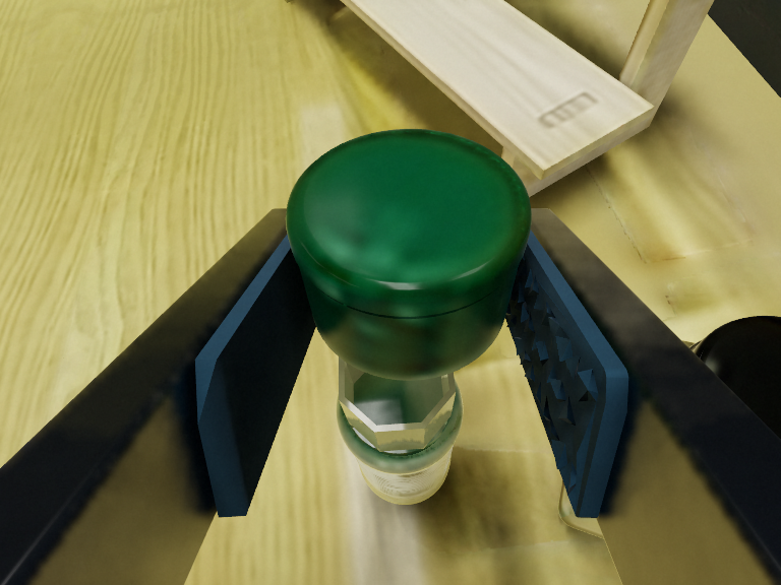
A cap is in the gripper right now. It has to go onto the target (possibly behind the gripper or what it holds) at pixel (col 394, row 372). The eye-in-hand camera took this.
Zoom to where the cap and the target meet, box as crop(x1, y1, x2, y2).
crop(180, 110, 550, 480)
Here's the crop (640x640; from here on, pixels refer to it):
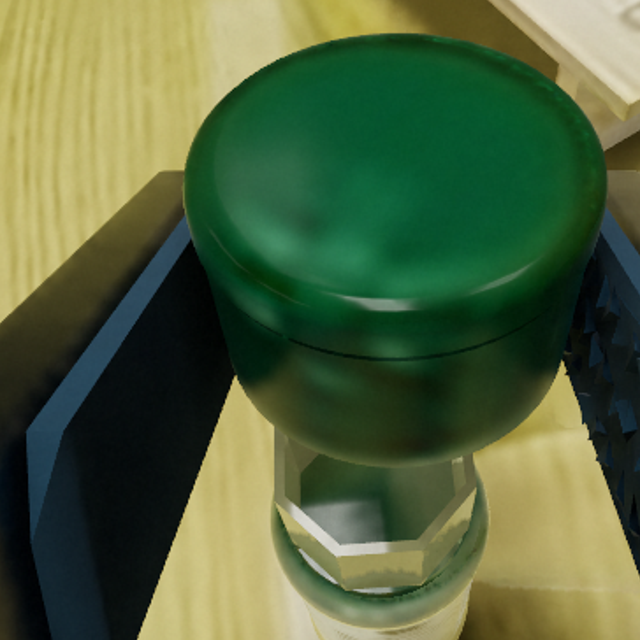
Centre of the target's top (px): [371, 453]
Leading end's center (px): [395, 320]
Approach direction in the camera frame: [0.04, 0.50, 0.87]
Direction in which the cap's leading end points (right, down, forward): [0.04, 0.61, 0.79]
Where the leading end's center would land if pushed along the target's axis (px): [398, 439]
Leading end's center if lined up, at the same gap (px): [360, 337]
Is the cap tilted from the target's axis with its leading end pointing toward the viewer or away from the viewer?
Toward
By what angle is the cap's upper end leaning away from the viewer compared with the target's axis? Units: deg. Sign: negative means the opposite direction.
+8
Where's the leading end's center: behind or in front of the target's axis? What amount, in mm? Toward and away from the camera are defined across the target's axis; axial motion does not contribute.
1.8 mm behind
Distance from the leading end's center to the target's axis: 4.1 mm
